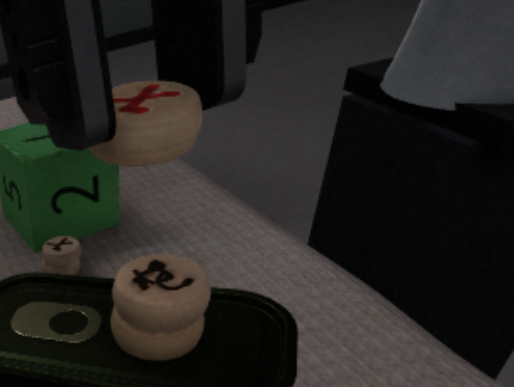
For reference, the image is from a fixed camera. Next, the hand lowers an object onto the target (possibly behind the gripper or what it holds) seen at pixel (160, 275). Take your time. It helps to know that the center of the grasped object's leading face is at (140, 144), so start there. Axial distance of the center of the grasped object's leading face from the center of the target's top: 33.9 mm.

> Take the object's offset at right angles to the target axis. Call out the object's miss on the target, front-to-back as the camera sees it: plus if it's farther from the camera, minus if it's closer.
+4 mm
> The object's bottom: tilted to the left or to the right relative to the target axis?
left
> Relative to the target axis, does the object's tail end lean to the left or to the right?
right
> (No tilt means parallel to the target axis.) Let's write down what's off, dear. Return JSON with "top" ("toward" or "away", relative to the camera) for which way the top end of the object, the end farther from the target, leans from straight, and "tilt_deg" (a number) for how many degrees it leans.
{"top": "toward", "tilt_deg": 4}
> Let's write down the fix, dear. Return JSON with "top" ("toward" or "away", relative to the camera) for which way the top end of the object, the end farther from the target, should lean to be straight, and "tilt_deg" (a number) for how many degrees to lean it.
{"top": "away", "tilt_deg": 4}
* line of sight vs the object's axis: 65 deg
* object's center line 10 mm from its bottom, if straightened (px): (141, 98)
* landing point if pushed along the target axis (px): (140, 268)
